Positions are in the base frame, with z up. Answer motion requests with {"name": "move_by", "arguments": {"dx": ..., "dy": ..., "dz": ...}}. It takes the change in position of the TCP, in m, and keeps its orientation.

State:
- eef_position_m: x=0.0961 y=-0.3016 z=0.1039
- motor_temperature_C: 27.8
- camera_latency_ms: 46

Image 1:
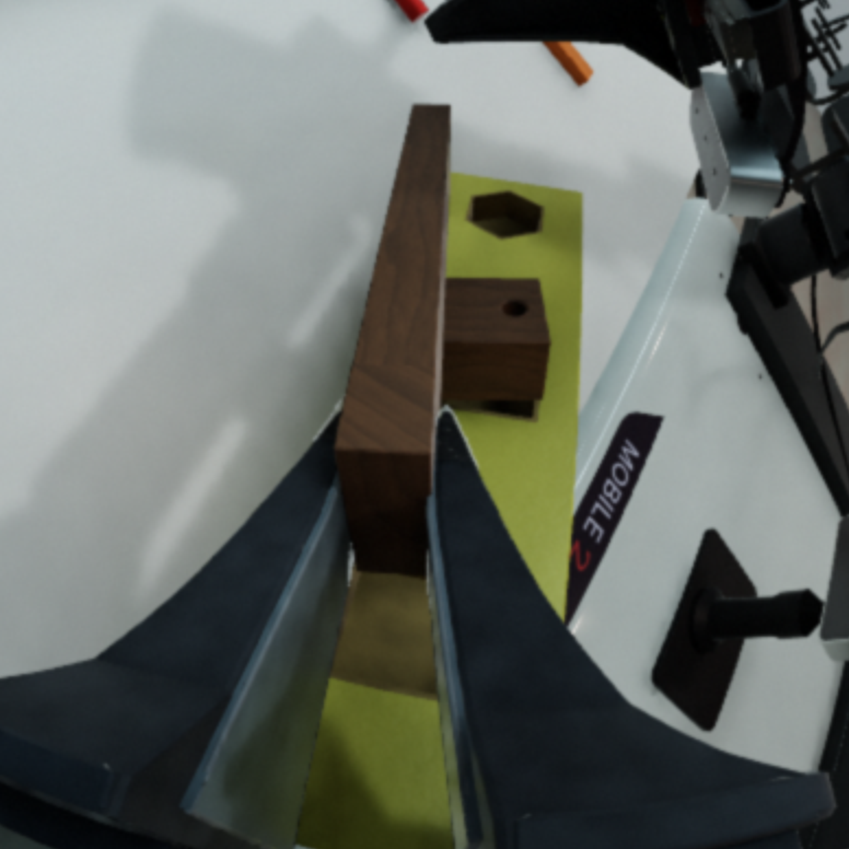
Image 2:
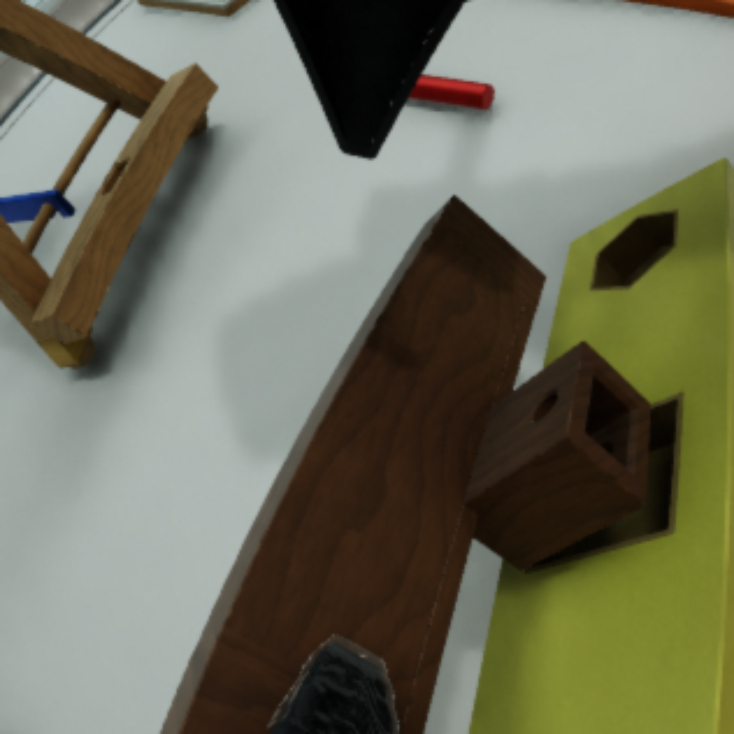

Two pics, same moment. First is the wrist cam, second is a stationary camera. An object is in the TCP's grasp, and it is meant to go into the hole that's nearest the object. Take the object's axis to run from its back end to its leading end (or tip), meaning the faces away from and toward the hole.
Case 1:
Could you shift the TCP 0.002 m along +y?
{"name": "move_by", "arguments": {"dx": 0.0000, "dy": 0.0020, "dz": 0.0000}}
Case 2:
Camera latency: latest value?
46 ms
